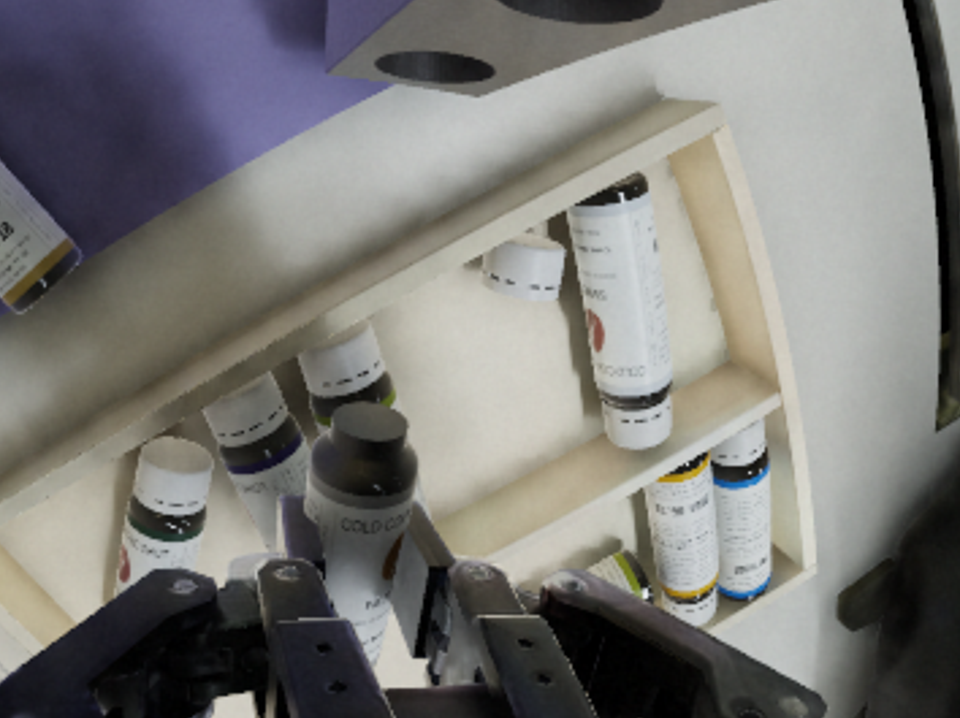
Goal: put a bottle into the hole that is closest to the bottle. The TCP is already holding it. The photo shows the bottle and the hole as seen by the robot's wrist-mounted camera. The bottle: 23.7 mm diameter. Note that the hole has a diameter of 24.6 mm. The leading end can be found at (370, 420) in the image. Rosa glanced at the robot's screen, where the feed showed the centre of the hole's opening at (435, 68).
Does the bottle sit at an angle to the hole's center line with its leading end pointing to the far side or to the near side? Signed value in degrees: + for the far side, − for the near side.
-16
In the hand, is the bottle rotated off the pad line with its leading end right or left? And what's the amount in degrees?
0°
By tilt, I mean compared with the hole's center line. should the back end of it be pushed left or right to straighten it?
right
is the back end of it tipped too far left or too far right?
left
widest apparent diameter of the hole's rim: 121 px
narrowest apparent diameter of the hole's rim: 31 px
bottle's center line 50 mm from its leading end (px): (343, 598)
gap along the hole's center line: 7.3 cm
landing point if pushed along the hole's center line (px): (393, 62)
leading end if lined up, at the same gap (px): (411, 422)
